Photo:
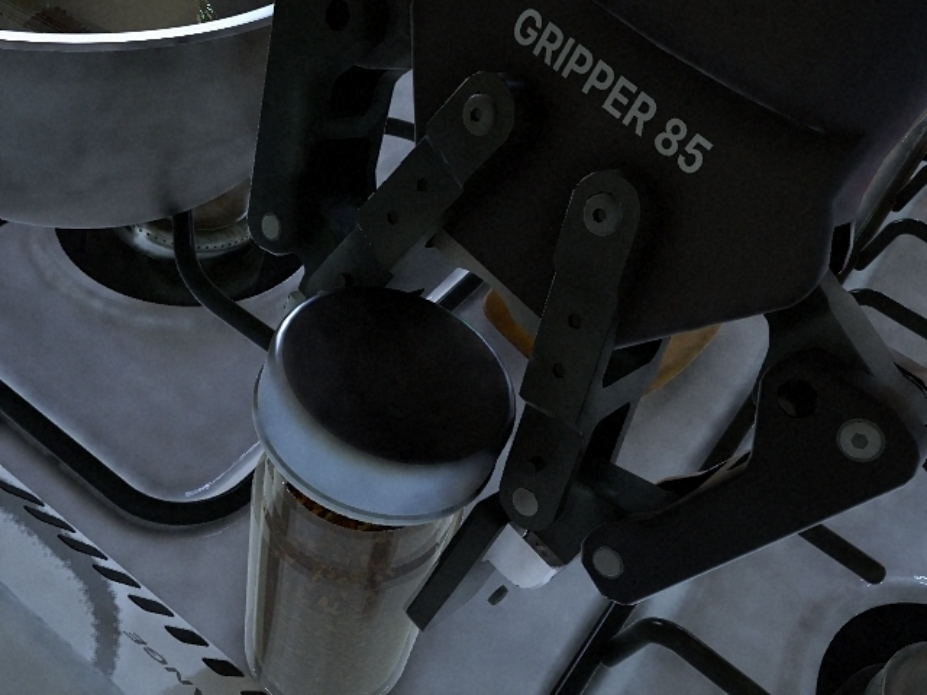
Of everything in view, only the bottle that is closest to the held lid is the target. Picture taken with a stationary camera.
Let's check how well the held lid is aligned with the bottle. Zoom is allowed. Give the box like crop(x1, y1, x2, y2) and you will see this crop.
crop(150, 290, 530, 670)
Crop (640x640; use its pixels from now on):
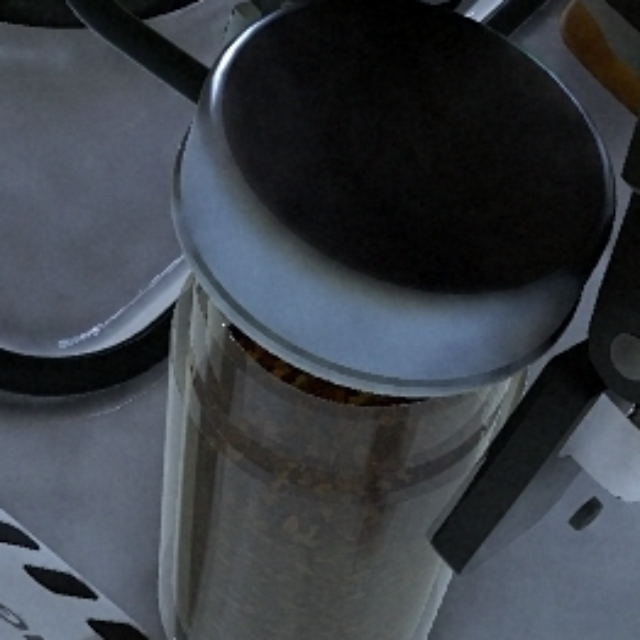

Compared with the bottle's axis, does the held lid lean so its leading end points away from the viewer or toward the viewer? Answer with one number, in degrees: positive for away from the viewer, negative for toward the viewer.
-7

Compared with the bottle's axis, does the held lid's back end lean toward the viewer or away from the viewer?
away

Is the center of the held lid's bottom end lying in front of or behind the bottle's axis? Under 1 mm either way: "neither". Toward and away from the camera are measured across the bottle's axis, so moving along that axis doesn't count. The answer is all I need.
neither

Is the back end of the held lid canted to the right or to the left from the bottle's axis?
right

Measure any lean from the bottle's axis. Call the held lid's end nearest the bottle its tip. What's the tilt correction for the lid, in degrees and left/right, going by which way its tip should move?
7° right

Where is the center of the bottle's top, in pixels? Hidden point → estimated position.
[369, 265]

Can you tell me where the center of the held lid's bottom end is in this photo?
[383, 220]

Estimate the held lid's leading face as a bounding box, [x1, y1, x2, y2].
[168, 68, 580, 399]

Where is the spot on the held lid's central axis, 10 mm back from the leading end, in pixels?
[409, 159]

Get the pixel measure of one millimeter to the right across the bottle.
8.9

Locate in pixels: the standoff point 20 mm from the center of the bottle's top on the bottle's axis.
[393, 159]

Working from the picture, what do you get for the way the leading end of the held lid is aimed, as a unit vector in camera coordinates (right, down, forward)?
[-0.33, 0.69, 0.65]

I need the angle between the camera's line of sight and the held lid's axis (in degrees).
43°

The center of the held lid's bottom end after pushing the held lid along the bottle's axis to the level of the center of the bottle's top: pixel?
[372, 268]

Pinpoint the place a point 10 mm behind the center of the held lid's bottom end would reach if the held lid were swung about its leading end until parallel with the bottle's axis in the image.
[395, 165]

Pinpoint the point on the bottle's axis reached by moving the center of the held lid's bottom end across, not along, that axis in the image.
[380, 217]
